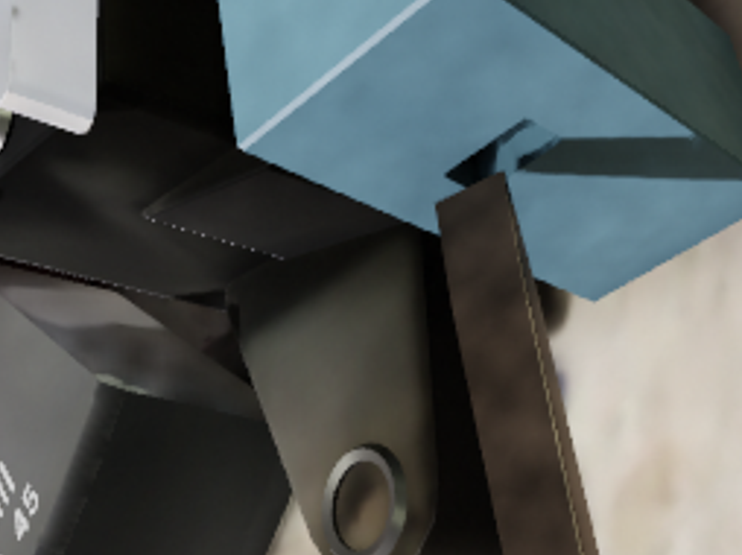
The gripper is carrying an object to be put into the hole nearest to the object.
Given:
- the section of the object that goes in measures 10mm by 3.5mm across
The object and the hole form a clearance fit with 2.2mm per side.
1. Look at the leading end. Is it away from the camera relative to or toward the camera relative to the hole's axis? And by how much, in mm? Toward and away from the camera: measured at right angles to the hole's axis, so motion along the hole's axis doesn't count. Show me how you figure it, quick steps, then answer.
Leading end at (469, 187), hole at (503, 157)
Gap along the axis ≈ 5.3 mm
Pushed straight in, it lands at (461, 153)
Its miss has a component of 14.2 px toward the camera
Scale that way ≈ 4.57 px/mm
Offset = 14.2 / 4.57 = 3.1 mm
So: toward, 3.1 mm
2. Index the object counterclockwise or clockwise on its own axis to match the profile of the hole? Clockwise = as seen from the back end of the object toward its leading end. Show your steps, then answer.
Across its leading end, its midline runs from (435, 204) to (503, 171)
Matched to the hole, that would run from (440, 207) to (499, 168)
So it's rolled about 12° clockwise
So: counterclockwise
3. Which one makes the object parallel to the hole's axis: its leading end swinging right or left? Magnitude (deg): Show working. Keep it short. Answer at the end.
Leading end at (469, 187)
30 mm back along its center line: (518, 405)
If it were straight, that would be at (518, 404)
The difference has a component of 0.7 px left
At about 8.78 px/mm, that's 0.7 / 8.78 = 0.1 mm
Its back end leans asin(0.1 / 30) = 0° that way
So: 0°
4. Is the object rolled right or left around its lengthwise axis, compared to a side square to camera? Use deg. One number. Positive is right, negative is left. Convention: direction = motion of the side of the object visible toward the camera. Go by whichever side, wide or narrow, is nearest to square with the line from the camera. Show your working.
Across its leading end, its midline runs from (435, 204) to (503, 171)
Square to the camera, that would run from (430, 196) to (508, 179)
So it's rolled about 23° left
So: -23
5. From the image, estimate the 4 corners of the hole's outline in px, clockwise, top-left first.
(441, 175), (526, 117), (564, 139), (481, 195)
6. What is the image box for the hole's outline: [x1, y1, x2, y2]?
[441, 117, 564, 195]
